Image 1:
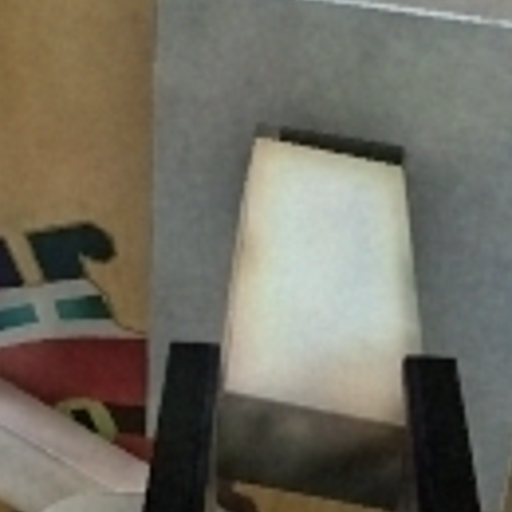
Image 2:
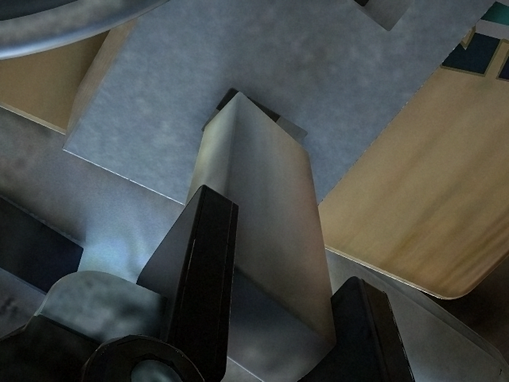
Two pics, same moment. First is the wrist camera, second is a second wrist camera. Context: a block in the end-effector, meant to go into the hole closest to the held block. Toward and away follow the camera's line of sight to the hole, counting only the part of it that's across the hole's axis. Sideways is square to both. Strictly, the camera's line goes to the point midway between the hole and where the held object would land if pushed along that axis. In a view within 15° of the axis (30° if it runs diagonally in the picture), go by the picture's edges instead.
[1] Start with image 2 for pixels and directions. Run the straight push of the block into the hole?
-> No. Tilt the block's back end 7.5° right and 9.4° farther from the camera, pivoting on its leading end. Turn it 8.0° counterclockwise, as seen from its back end. Then slide it straight in.

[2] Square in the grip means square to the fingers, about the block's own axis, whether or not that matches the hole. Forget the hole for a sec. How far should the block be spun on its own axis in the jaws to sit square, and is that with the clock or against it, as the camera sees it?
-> 9.3 degrees against the clock
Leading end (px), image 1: (321, 187)
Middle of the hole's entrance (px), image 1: (325, 173)
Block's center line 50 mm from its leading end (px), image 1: (317, 343)
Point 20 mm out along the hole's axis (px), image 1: (299, 222)
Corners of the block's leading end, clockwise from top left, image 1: (256, 135), (404, 165), (383, 236), (240, 207)
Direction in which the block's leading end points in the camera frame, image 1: [0.07, -0.53, 0.85]
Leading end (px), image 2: (257, 140)
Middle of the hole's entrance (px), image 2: (255, 131)
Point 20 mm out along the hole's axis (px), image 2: (267, 169)
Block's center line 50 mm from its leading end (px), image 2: (254, 240)
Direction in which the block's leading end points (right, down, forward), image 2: [0.02, -0.47, 0.88]
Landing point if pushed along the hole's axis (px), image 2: (254, 130)
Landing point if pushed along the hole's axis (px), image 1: (327, 174)

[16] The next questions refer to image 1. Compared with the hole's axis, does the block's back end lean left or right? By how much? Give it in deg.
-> Right, 11.3°

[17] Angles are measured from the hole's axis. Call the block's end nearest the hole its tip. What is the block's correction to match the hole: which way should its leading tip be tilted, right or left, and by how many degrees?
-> Right, 11.3 degrees
